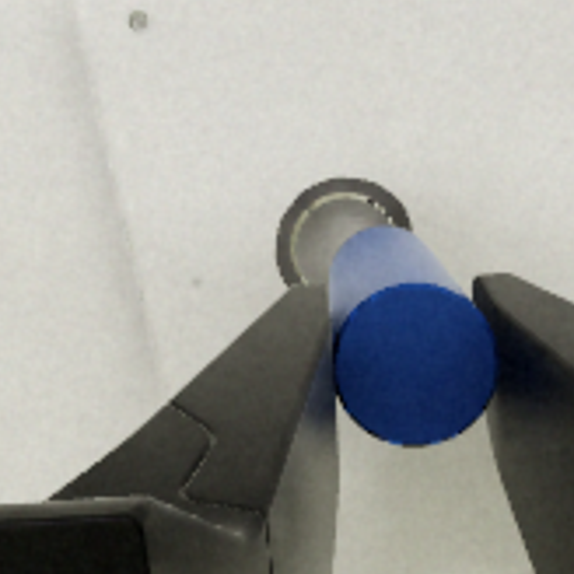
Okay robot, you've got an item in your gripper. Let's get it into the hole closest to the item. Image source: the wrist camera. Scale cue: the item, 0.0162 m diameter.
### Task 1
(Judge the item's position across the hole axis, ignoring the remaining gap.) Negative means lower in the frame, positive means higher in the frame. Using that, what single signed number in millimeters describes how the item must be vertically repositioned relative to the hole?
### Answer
+5.4 mm

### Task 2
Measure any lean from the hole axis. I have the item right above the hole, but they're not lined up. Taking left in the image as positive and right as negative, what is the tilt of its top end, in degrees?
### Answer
-4.2°

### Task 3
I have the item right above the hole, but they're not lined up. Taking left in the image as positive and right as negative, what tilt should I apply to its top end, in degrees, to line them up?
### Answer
4.2°

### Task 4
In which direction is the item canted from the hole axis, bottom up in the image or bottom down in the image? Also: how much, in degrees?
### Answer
Up, 11.0 degrees

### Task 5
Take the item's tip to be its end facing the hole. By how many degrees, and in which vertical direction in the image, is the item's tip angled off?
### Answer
11.0° up

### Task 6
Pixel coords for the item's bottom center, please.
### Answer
(383, 279)

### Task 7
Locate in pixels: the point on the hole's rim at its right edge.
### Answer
(399, 246)

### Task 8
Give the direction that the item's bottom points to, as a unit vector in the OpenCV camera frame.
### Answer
[0.02, -0.09, 1.00]

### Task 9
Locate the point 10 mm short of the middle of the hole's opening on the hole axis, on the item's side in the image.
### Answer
(340, 242)

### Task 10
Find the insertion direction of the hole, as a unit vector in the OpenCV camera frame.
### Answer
[0.09, 0.10, 0.99]

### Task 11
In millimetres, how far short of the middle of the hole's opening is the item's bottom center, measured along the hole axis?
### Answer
Unclear when looking along the axis: about 4 to 20 mm. A side view would help.

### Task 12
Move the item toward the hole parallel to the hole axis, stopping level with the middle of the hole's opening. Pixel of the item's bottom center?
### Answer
(384, 281)

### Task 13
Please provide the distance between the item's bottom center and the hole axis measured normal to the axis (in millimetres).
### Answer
8.3 mm
